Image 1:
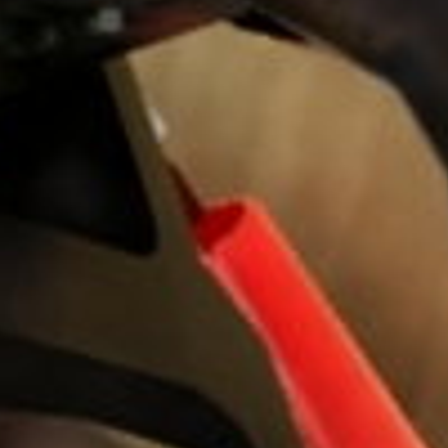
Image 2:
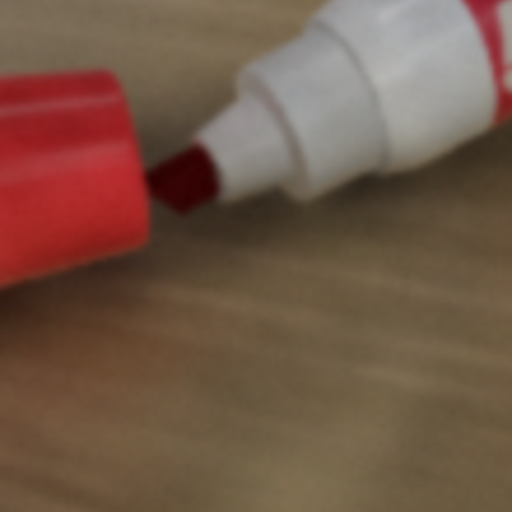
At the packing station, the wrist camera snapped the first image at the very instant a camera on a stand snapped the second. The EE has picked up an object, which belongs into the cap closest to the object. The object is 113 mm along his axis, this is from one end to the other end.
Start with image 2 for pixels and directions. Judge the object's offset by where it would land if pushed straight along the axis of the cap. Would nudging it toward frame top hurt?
No
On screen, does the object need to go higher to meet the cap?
Yes
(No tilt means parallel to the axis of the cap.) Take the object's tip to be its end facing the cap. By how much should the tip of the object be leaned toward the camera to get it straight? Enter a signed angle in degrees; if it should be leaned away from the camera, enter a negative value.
-3°
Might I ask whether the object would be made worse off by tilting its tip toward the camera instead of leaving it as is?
Yes
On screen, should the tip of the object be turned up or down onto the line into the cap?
up
